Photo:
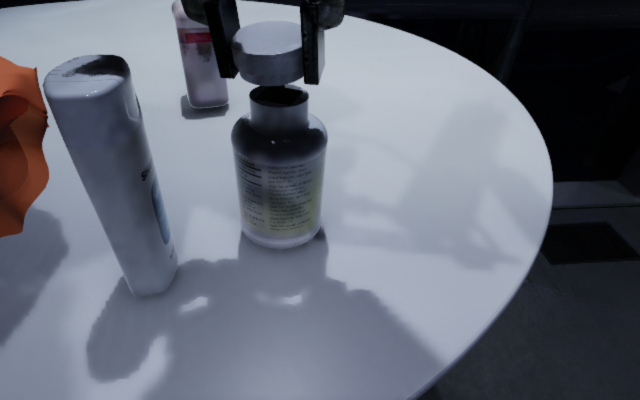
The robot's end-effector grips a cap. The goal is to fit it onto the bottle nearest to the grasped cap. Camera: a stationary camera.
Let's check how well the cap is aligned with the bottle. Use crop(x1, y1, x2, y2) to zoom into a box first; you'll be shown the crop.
crop(210, 0, 340, 130)
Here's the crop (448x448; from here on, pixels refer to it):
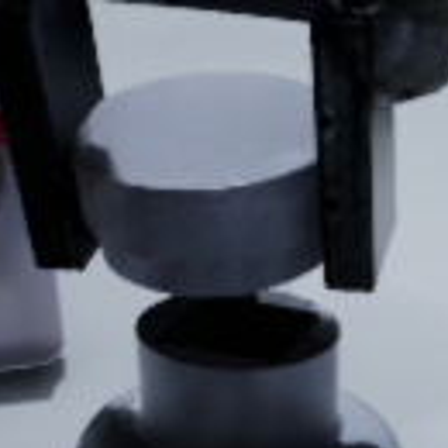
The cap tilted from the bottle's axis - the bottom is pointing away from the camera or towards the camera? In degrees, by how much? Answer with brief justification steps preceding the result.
If it were straight, the cap would be seen about 71° from end-on
It's seen about 63° from end-on
Its top leans 71 - 63 = 8° towards the camera, so its bottom points away from the camera
Answer: Away, 8°
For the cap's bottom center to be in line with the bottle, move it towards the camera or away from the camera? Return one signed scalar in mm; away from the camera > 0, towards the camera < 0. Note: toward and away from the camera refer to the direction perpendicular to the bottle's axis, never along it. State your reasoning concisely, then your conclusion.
Bottom at (221, 234), bottle at (238, 326)
Gap along the axis ≈ 13.8 mm
Pushed straight on, it lands at (223, 321)
Its miss has a component of 5.0 px away from the camera
Scale that way ≈ 2.57 px/mm
Offset = 5.0 / 2.57 = 1.9 mm
Answer: -1.9
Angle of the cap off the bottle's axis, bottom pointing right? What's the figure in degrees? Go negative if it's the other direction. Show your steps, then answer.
Bottom at (221, 234)
10 mm back along its center line: (213, 170)
If it were straight, that would be at (219, 166)
The difference has a component of 6.2 px left
At about 6.87 px/mm, that's 6.2 / 6.87 = 0.9 mm
Its top leans asin(0.9 / 10) = 5° that way, so its bottom points right
Answer: 5
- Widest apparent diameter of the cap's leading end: 241 px
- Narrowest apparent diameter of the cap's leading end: 116 px
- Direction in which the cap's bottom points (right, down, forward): [0.03, 0.68, 0.73]
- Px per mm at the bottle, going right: 6.4
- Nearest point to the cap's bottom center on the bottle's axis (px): (237, 239)
